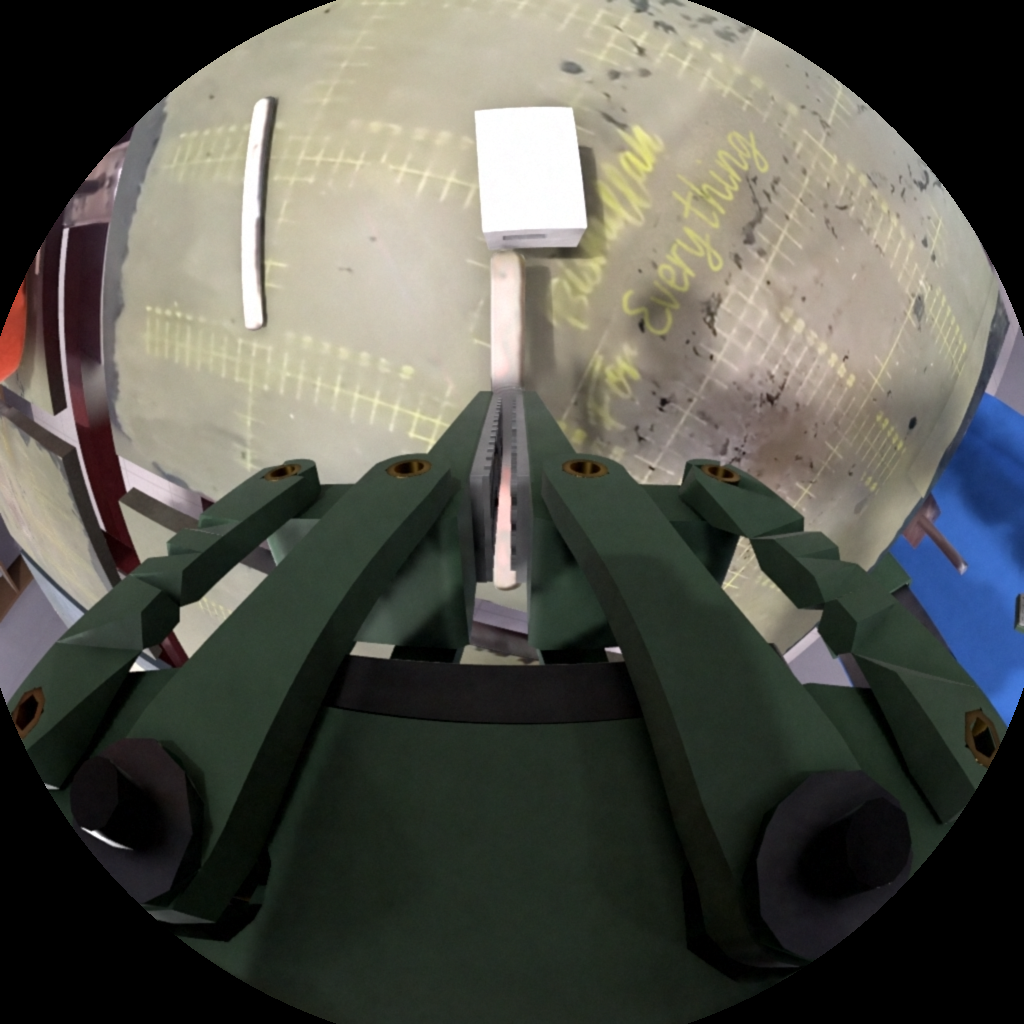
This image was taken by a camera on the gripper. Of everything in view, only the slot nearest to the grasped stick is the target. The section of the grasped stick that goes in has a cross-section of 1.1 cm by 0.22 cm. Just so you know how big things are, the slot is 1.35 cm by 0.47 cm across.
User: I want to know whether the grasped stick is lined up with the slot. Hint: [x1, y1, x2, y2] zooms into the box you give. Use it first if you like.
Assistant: [420, 210, 590, 380]
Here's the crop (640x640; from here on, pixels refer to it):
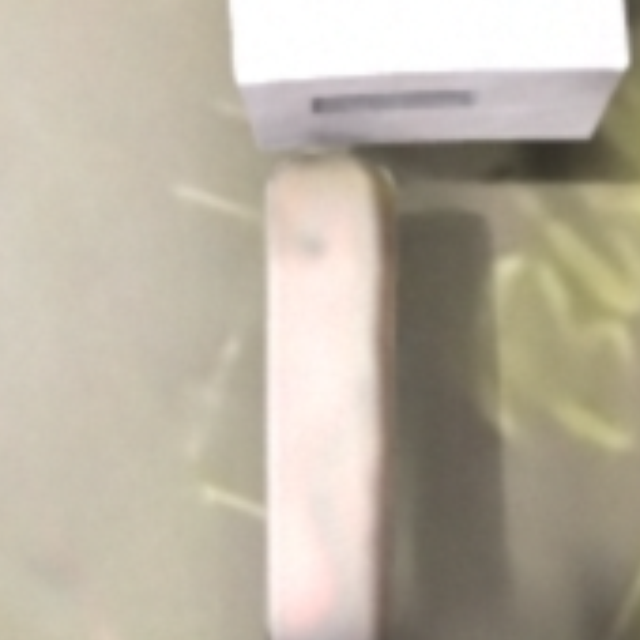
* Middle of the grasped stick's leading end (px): (331, 153)
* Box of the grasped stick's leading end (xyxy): [275, 149, 388, 158]
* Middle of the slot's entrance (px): (395, 101)
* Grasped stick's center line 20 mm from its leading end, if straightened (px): (346, 368)
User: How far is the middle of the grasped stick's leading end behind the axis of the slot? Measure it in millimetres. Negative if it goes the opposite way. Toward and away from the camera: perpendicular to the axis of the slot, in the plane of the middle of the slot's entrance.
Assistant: 7.6
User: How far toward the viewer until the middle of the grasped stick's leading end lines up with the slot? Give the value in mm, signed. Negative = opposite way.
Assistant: 7.6
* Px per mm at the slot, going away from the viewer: 3.6
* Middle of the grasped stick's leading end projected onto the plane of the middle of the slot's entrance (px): (330, 131)
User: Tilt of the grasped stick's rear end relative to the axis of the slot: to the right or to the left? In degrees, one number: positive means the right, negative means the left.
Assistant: -3.8
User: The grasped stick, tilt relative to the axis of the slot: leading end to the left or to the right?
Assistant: Right
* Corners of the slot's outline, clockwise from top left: (309, 97), (481, 89), (477, 106), (312, 114)
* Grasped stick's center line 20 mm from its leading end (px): (331, 369)
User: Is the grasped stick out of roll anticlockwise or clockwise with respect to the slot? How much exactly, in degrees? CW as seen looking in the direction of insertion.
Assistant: 9.8° clockwise
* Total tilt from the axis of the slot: 3.8°
